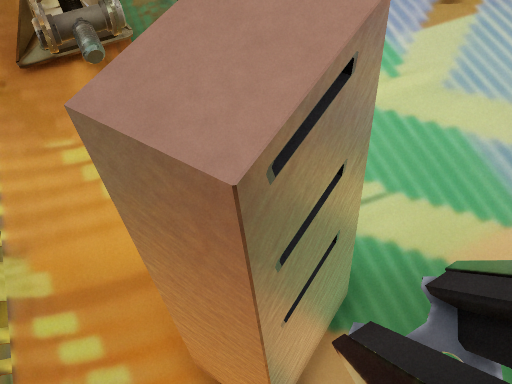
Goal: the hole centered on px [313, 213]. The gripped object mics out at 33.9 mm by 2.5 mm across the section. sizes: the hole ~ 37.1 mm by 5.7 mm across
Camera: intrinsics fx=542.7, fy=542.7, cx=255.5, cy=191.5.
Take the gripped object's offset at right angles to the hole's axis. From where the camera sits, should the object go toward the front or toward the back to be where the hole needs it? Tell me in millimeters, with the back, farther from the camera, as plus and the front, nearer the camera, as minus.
-12 mm
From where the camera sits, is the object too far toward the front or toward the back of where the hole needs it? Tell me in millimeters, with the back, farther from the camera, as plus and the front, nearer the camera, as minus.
+12 mm
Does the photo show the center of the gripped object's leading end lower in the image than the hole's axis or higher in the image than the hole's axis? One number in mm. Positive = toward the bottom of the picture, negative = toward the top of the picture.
13
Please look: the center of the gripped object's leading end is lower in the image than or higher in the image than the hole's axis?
Lower
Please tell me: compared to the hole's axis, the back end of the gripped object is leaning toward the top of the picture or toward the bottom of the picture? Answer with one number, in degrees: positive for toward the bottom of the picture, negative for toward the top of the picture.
29
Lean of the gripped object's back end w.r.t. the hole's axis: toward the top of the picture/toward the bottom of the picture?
Down
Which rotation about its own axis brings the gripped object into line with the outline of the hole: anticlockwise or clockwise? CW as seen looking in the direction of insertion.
Clockwise
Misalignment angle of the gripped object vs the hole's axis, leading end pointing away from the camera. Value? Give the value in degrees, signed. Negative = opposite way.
0
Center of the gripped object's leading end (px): [388, 299]
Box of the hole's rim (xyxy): [279, 164, 344, 264]
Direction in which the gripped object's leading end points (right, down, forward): [-0.52, -0.78, 0.34]
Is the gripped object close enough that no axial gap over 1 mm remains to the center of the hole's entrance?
No
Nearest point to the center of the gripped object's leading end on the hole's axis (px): [405, 256]
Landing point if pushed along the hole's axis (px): [304, 256]
